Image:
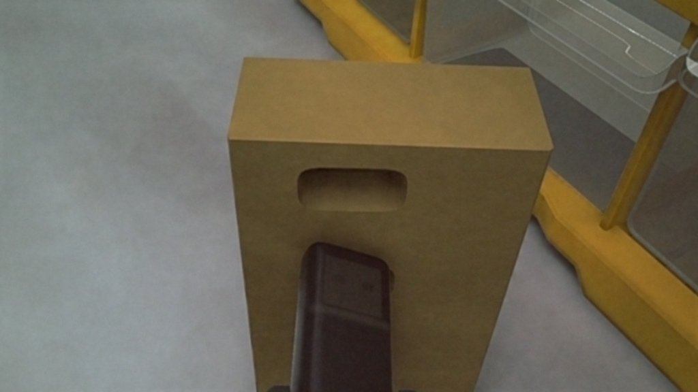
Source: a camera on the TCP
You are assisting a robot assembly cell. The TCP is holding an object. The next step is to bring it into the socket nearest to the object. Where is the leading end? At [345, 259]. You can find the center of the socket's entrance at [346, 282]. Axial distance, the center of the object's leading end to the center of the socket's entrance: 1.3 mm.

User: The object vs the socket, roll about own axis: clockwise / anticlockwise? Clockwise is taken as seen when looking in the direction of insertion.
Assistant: Clockwise

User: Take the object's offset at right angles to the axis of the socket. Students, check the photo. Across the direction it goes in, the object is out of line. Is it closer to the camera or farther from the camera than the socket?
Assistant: Closer

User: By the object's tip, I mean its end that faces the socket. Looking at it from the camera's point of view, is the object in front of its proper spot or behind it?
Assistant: front

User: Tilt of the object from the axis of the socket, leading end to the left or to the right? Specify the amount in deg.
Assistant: 0°
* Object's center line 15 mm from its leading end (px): [344, 319]
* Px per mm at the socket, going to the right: 4.5
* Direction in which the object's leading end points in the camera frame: [0.02, -0.72, 0.70]
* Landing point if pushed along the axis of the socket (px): [345, 254]
